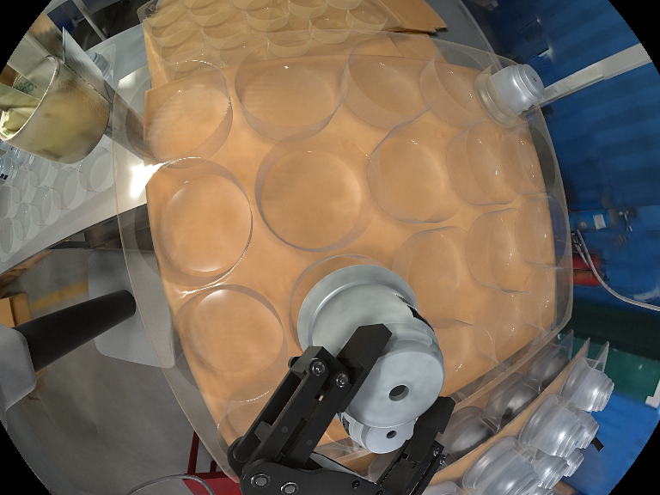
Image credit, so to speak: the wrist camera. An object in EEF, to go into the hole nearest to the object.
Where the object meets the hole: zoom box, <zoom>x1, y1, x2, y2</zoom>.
<zoom>270, 180, 500, 410</zoom>
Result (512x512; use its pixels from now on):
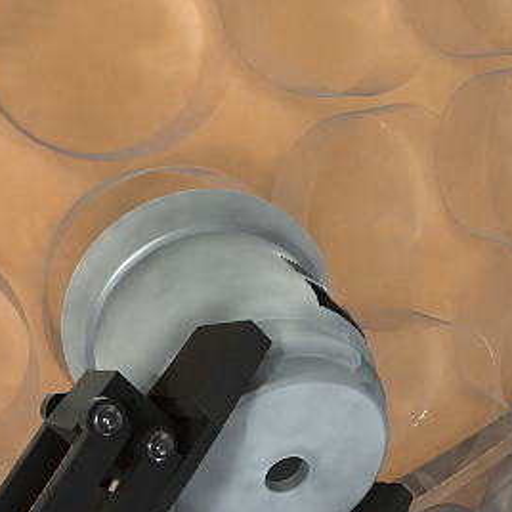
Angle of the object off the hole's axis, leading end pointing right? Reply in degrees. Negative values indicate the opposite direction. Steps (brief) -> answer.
Leading end at (201, 323)
50 mm back along its center line: (244, 399)
If it were straight, that would be at (264, 381)
The difference has a component of 18.2 px left
At about 3.64 px/mm, that's 18.2 / 3.64 = 5.0 mm
Its rear end leans asin(5.0 / 50) = 6° that way, so its leading end points right
Answer: 6
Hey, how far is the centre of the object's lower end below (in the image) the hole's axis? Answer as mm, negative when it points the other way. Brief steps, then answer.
Leading end at (201, 323), hole at (180, 303)
Gap along the axis ≈ 22.3 mm
Pushed straight in, it lands at (181, 305)
Its miss has a component of 1.5 px down in the image
Scale that way ≈ 2.58 px/mm
Offset = 1.5 / 2.58 = 0.6 mm
Answer: 0.6
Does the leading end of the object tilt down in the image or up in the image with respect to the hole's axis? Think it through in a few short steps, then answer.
Leading end at (201, 323)
50 mm back along its center line: (244, 399)
If it were straight, that would be at (264, 381)
The difference has a component of 16.8 px down in the image
At about 3.49 px/mm, that's 16.8 / 3.49 = 4.8 mm
Its rear end leans asin(4.8 / 50) = 6° that way, so its leading end points up in the image
Answer: up
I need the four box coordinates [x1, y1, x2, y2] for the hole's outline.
[41, 169, 301, 424]
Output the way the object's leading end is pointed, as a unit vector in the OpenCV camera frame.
[-0.11, -0.12, 0.99]
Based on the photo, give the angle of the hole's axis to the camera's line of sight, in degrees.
24 degrees
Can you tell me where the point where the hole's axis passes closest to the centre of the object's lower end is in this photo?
(200, 321)
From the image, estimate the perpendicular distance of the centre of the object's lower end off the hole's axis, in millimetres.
0.7 mm
